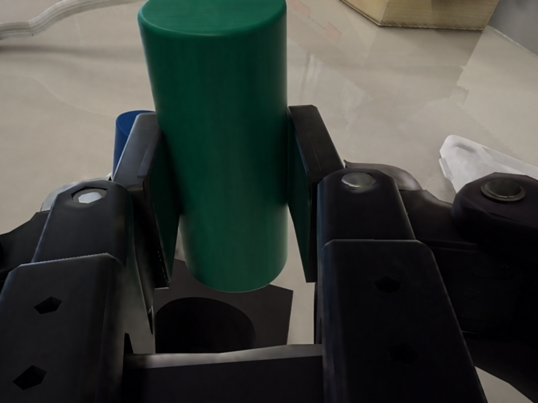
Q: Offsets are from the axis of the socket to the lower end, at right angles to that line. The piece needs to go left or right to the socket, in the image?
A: Left
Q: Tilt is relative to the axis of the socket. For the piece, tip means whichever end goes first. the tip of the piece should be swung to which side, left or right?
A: left
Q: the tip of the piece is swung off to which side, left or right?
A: right
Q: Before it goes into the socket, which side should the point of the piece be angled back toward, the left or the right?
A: It should be angled back toward the left.
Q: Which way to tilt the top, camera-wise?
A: Away from the camera.
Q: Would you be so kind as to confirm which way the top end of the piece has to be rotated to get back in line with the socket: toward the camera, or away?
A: Away
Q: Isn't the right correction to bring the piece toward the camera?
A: Yes
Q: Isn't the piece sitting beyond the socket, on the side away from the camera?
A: Yes
